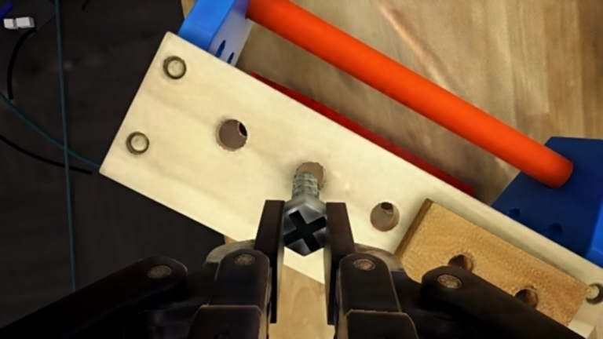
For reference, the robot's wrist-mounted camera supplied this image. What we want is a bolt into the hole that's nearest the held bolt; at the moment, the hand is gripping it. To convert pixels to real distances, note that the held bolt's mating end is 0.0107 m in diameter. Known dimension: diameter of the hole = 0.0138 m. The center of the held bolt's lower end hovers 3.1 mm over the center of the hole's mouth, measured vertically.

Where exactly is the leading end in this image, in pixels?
(305, 178)
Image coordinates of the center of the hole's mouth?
(310, 177)
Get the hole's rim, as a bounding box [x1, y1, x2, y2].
[295, 162, 325, 192]
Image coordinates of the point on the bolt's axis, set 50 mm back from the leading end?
(304, 229)
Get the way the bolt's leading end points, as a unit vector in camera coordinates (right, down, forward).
[0.02, -0.32, 0.95]
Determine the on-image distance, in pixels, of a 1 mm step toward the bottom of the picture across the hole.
2.2
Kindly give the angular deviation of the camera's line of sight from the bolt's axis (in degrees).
20°
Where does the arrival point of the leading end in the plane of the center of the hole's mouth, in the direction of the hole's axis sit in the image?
(305, 177)
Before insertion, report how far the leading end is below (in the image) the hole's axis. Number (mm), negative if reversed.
0.0
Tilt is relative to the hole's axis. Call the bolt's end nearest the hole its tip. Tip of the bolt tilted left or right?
Right
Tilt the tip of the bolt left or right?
Left
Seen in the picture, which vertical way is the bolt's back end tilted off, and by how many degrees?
Down, 11°
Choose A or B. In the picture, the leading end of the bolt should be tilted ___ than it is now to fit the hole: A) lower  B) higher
A
